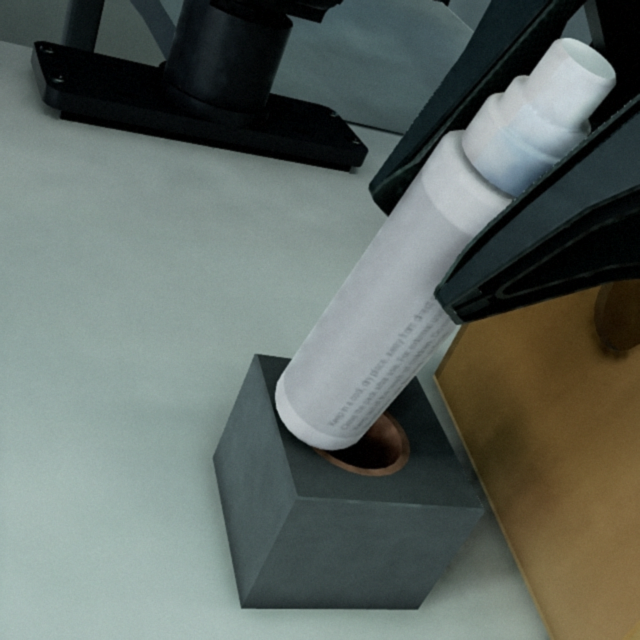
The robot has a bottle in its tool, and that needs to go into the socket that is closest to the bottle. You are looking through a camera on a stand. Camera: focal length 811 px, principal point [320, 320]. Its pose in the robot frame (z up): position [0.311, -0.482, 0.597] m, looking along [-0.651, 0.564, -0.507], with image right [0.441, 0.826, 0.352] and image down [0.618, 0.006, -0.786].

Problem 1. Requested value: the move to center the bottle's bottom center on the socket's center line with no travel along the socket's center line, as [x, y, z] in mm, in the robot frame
[3.6, 12.2, 0.0]

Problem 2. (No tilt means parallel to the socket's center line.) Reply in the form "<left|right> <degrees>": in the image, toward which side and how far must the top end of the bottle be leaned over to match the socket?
left 8

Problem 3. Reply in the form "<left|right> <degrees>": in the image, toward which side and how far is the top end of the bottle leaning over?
right 8

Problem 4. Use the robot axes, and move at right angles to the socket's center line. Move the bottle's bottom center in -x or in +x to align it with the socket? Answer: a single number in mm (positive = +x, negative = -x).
3.6

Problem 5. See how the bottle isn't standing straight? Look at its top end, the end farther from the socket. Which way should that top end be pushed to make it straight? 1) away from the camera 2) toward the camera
1

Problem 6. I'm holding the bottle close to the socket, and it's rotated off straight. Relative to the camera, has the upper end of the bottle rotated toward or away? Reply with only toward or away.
toward

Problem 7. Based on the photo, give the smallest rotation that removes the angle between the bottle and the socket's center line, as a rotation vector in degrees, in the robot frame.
[-2, -14, 0]

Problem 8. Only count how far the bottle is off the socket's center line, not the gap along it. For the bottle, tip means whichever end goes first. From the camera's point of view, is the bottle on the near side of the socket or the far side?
The near side.

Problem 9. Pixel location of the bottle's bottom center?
[318, 410]

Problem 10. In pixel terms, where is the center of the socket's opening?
[353, 429]

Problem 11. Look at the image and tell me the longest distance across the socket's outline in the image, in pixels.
107 px

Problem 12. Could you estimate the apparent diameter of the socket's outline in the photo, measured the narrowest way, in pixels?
64 px

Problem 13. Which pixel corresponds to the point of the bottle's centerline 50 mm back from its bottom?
[408, 292]

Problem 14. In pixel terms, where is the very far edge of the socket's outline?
[365, 402]

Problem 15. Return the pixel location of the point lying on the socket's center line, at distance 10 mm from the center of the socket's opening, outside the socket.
[366, 403]

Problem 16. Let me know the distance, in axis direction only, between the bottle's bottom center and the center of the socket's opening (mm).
5.2 mm

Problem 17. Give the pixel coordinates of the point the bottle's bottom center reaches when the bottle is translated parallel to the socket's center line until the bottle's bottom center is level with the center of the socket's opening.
[311, 423]

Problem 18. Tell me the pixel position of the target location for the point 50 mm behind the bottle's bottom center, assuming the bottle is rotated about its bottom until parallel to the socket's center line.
[390, 259]

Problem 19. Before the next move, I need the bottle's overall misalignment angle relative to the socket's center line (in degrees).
14°
